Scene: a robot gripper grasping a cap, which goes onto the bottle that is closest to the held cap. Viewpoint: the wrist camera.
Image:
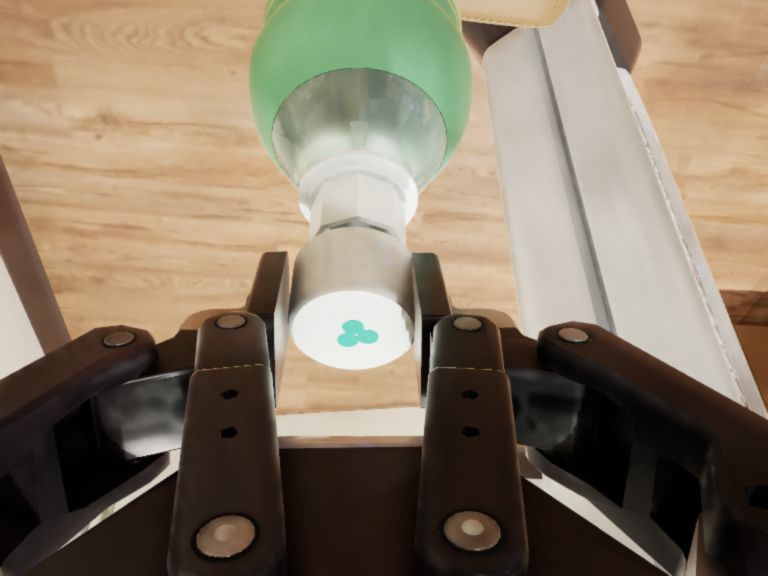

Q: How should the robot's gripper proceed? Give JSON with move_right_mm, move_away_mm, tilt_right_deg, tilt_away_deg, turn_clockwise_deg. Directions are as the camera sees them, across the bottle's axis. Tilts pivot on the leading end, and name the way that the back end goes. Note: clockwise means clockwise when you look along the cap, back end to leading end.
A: {"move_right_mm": 0.3, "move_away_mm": 0.0, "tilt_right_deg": 0, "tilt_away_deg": 4, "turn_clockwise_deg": 0}
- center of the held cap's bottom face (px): [355, 273]
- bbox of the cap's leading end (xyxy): [293, 227, 416, 313]
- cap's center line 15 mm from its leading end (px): [353, 319]
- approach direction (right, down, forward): [0.01, -0.77, 0.64]
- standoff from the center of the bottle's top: 7.2 mm
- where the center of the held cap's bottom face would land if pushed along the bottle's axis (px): [356, 251]
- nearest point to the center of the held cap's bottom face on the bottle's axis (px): [356, 273]
